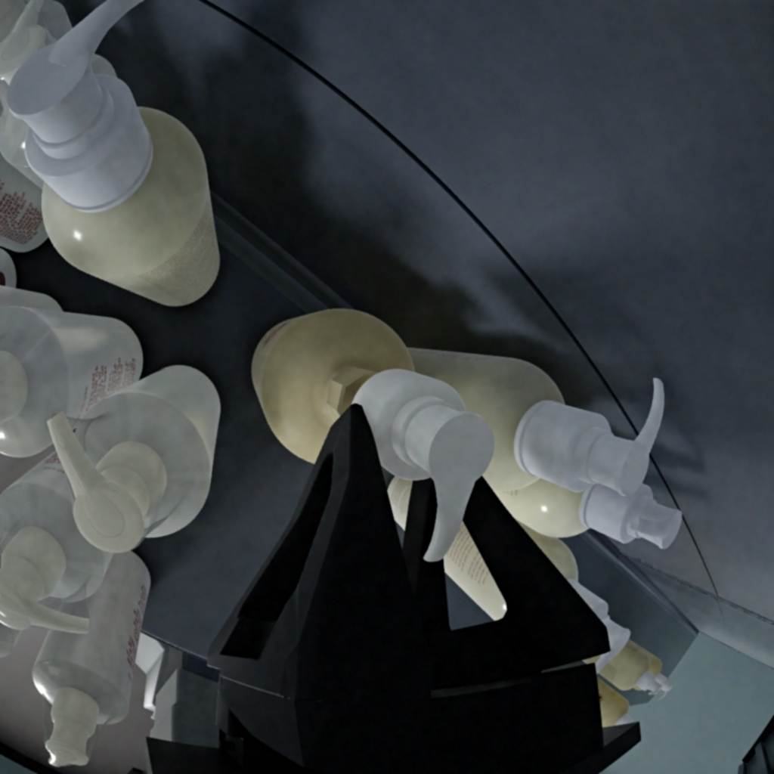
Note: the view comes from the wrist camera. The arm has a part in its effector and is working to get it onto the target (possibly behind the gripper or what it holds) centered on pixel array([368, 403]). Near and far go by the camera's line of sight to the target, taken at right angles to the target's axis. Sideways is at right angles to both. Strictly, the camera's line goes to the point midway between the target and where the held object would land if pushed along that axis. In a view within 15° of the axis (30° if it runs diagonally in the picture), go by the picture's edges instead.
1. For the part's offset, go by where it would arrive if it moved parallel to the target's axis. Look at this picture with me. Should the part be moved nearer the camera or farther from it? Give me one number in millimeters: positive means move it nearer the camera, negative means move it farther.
+1.8 mm
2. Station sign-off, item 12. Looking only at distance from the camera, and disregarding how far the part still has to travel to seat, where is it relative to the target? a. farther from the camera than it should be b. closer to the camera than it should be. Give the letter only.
a
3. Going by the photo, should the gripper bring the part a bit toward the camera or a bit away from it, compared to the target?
A bit toward the camera, 1.8 mm.
